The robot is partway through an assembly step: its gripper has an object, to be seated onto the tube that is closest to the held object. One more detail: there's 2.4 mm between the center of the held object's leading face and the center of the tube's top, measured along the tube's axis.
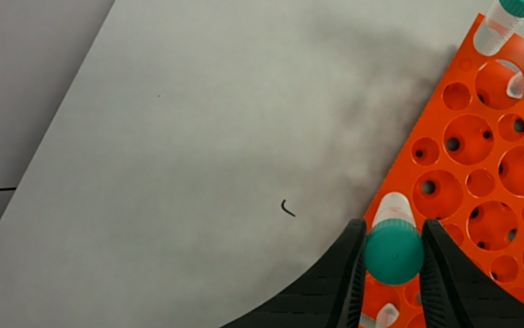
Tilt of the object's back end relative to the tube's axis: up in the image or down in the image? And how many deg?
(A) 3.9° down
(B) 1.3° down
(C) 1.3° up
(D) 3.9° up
A

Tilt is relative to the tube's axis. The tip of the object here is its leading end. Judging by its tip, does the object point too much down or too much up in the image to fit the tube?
up

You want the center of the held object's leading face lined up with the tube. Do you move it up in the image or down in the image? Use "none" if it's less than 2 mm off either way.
Up

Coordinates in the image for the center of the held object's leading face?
(394,246)

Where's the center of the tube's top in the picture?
(393,228)

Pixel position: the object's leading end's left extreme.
(365,246)

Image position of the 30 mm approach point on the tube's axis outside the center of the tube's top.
(393,251)

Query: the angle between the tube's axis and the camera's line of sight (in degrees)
12.2°

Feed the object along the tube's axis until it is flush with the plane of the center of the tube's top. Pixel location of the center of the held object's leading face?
(394,244)
